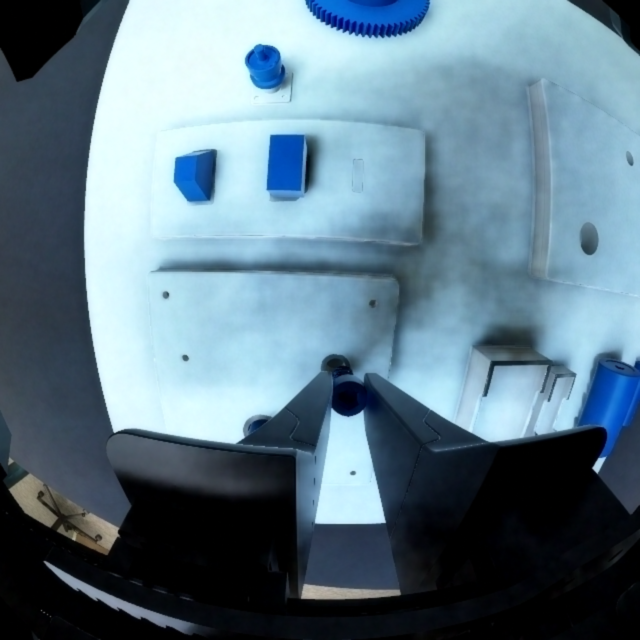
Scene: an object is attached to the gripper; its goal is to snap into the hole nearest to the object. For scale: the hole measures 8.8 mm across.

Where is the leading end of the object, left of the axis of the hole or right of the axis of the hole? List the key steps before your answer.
Leading end at (342, 374), hole at (335, 367)
Gap along the axis ≈ 4.5 mm
Pushed straight in, it lands at (342, 370)
Its miss has a component of 6.4 px right
Scale that way ≈ 2.31 px/mm
Offset = 6.4 / 2.31 = 2.8 mm
Answer: Right

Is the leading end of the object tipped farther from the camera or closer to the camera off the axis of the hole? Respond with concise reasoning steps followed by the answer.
If it were straight, the object would be seen about 25° from end-on
It's seen about 18° from end-on
Its back end leans 25 - 18 = 7° closer to the camera, so its leading end points farther from the camera
Answer: Farther

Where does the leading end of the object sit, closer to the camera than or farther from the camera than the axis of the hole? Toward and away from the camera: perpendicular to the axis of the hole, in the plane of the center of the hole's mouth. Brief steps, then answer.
Leading end at (342, 374), hole at (335, 367)
Gap along the axis ≈ 4.5 mm
Pushed straight in, it lands at (342, 370)
Its miss has a component of 3.3 px farther from the camera
Scale that way ≈ 2.1 px/mm
Offset = 3.3 / 2.1 = 1.6 mm
Answer: Farther

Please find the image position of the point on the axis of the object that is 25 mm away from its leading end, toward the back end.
(348, 396)

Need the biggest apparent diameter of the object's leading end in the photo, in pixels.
20 px

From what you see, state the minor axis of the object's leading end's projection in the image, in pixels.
19 px

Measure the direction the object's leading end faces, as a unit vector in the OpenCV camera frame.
[0.00, -0.12, 0.99]

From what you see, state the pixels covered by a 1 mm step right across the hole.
2.3

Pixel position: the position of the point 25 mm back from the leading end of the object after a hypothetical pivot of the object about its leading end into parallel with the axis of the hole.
(347, 404)

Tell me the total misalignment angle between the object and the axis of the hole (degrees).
8 degrees
